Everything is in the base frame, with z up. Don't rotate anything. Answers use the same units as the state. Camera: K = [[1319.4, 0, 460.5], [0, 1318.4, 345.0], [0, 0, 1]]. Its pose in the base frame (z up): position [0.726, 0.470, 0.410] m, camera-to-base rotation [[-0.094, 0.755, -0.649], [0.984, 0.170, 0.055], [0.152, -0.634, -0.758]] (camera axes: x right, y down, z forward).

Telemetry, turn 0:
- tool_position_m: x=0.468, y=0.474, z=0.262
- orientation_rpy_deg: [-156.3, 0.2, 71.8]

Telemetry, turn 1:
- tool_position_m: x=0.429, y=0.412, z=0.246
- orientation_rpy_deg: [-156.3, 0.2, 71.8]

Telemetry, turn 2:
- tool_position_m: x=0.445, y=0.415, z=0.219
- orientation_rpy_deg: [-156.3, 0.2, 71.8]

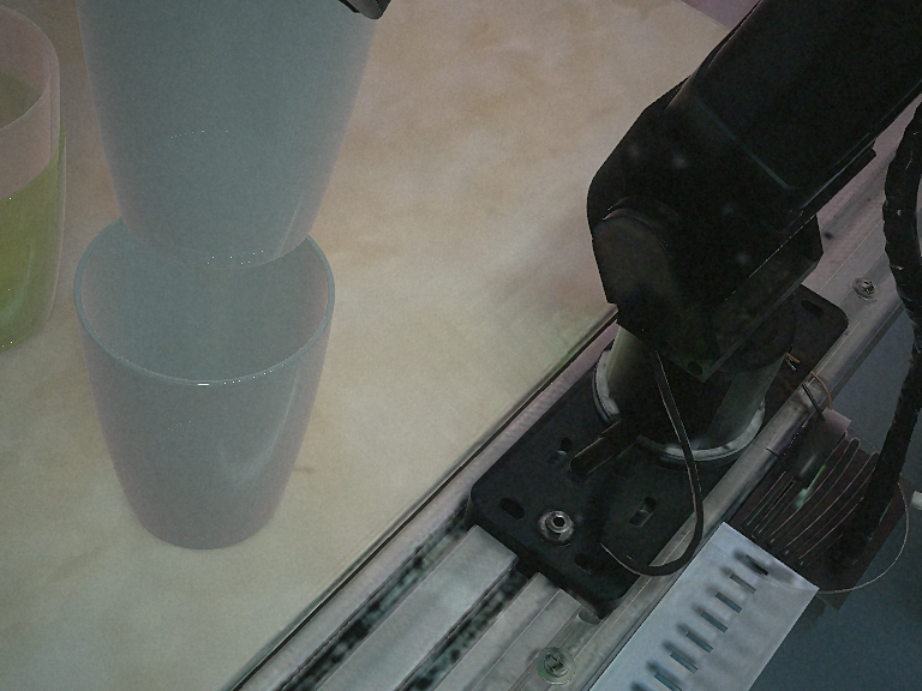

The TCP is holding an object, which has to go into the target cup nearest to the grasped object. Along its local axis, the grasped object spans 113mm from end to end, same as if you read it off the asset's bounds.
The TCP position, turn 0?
x=0.468, y=0.474, z=0.262
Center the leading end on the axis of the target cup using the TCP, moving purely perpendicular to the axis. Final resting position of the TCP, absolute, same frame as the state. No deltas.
x=0.448, y=0.412, z=0.219
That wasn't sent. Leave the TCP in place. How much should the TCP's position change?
x=0.000, y=0.000, z=0.000
